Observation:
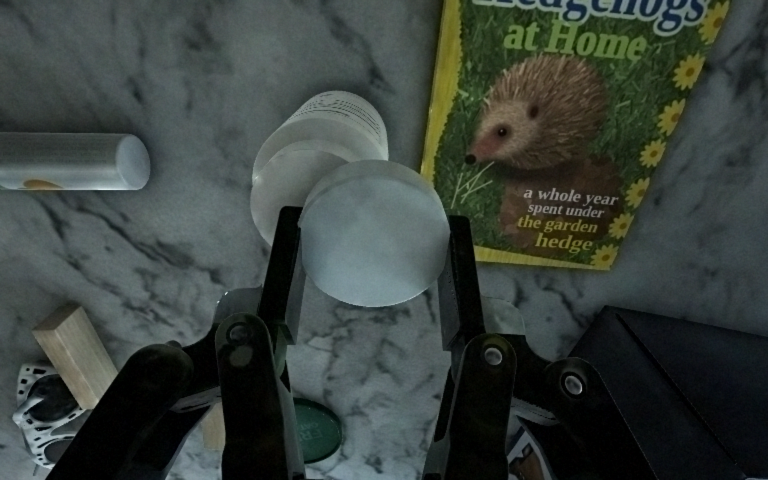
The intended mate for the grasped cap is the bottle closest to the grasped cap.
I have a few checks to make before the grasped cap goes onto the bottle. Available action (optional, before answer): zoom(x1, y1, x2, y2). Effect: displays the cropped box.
zoom(190, 0, 620, 430)
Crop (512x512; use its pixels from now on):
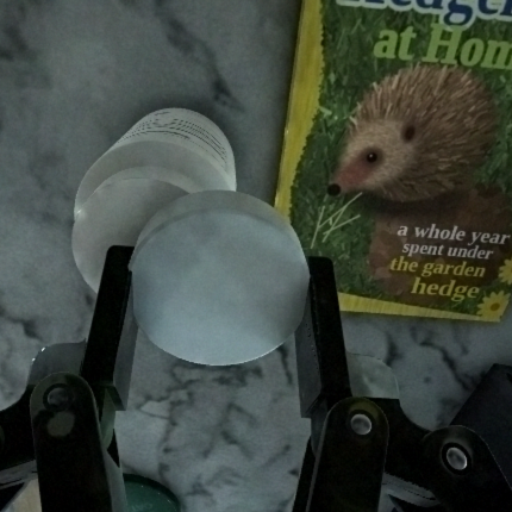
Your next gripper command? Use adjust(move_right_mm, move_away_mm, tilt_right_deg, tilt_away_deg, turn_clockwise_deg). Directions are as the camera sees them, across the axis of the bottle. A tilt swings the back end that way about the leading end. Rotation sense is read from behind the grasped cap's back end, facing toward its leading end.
adjust(-20.2, -1.0, -1, -3, 0)
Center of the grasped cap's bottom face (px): (218, 271)
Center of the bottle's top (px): (147, 252)
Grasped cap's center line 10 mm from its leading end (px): (218, 290)
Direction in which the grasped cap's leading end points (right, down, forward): [-0.01, -0.52, 0.85]
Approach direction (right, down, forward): [-0.01, -0.48, 0.87]
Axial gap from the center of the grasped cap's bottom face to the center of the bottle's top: 1.4 mm
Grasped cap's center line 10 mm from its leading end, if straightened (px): (218, 288)
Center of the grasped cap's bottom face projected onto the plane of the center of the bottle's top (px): (218, 268)
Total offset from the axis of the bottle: 20.2 mm
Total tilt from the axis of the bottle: 3°
